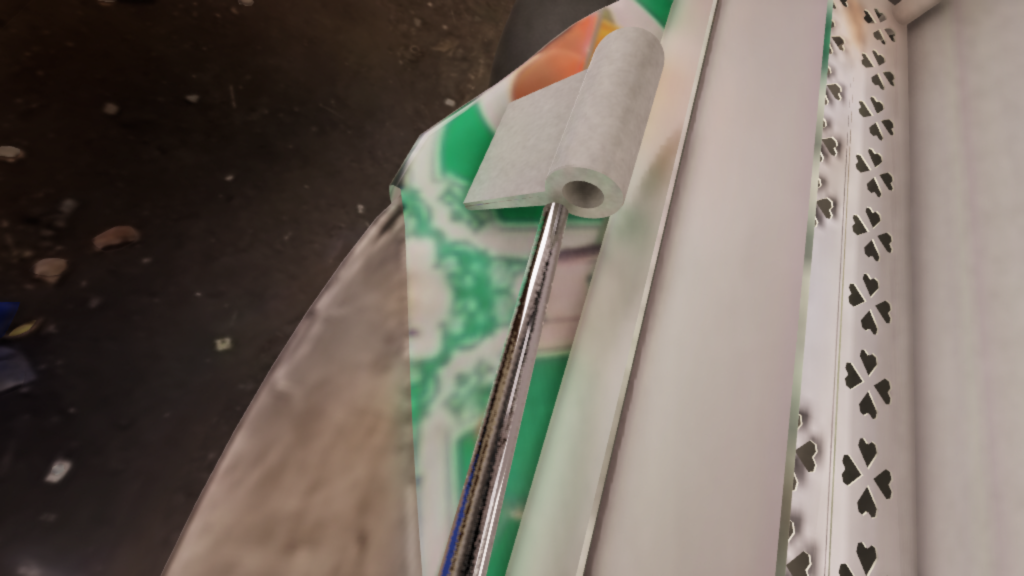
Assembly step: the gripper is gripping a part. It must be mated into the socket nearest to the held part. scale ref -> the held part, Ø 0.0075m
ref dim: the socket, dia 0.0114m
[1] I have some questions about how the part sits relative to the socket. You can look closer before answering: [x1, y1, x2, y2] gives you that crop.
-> [510, 150, 650, 290]
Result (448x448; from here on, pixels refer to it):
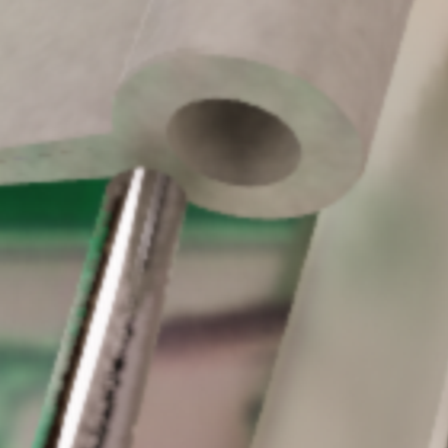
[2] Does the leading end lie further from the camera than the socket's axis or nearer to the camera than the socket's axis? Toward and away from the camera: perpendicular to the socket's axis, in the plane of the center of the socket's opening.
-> further
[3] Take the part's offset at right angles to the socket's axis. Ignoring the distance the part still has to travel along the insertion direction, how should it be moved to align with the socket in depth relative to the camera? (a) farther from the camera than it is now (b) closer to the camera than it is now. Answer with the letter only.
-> b
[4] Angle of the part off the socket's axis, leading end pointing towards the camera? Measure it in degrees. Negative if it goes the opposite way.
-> -14
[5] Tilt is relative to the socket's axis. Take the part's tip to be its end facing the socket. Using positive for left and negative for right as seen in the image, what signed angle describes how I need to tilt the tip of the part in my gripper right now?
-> -4°
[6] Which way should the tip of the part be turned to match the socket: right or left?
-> Right
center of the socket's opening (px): (232, 145)
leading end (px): (145, 200)
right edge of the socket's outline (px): (299, 166)
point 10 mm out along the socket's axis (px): (198, 246)
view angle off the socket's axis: 55°
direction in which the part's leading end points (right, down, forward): [0.25, -0.83, 0.50]
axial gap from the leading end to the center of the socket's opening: 2.5 mm
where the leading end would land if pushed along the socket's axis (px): (153, 177)
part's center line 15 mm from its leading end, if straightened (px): (94, 344)
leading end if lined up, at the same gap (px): (224, 169)
